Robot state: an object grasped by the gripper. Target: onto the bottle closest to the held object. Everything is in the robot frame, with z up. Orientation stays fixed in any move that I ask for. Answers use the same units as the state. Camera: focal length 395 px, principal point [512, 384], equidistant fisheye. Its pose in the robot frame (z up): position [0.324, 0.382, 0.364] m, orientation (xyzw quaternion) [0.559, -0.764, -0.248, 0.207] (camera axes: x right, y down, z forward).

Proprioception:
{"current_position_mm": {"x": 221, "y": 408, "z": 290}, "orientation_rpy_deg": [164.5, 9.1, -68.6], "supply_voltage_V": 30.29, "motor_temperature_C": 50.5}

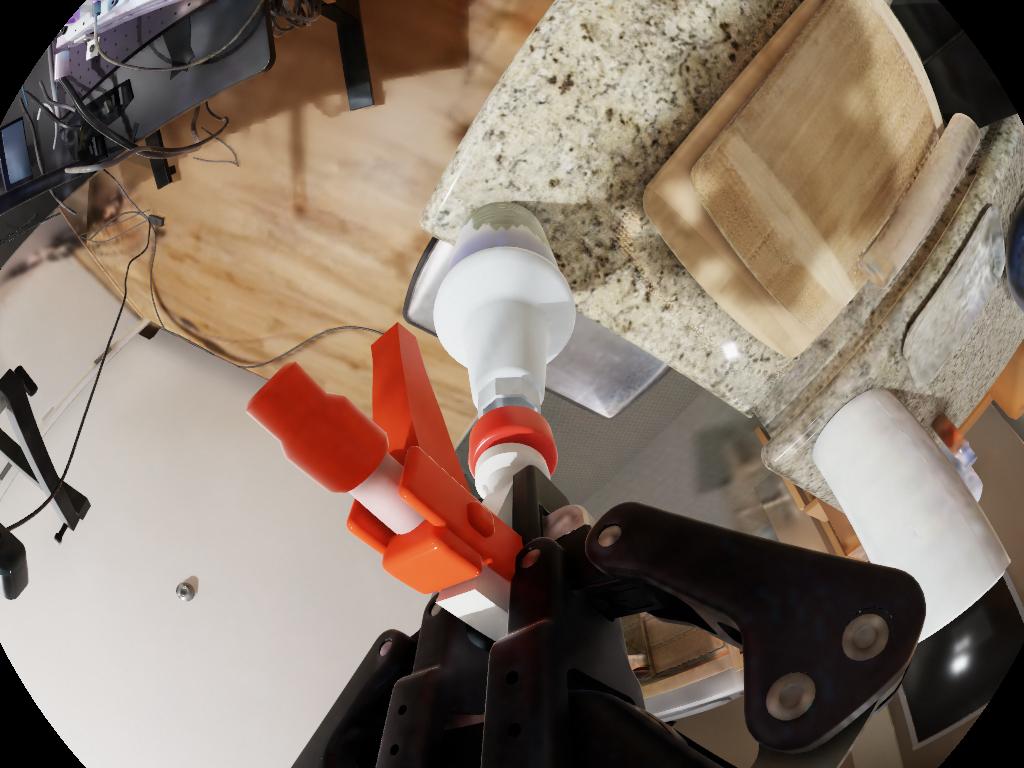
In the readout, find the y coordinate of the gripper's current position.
408 mm
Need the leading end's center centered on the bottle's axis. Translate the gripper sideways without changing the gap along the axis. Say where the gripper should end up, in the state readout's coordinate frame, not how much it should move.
{"x": 223, "y": 408, "z": 290}
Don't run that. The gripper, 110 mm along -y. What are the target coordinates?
{"x": 221, "y": 298, "z": 290}
